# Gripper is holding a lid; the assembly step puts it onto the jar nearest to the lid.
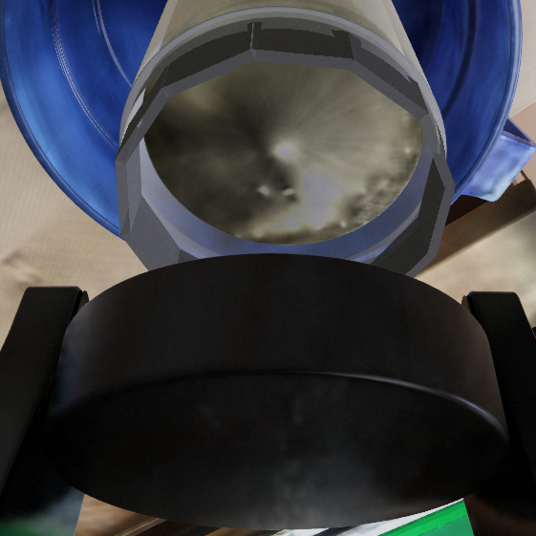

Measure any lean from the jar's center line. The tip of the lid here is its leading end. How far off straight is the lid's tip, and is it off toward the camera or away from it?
15°, toward the camera
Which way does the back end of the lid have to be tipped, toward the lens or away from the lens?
Toward the lens
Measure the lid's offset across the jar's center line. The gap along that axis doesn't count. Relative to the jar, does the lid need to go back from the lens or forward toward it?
Forward toward the lens, 11.9 mm.
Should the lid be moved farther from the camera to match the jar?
No
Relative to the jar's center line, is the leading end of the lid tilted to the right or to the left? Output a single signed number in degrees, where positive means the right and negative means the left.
0
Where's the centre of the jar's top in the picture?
[285, 210]
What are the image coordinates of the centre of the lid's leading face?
[280, 369]
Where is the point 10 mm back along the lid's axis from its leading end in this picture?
[280, 446]
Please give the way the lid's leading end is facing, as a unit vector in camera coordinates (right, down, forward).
[-0.03, -0.79, 0.61]
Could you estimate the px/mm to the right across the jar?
7.3
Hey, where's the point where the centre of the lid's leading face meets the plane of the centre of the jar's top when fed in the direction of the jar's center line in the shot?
[281, 277]
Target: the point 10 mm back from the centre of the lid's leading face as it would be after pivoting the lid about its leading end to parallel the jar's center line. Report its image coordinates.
[279, 435]
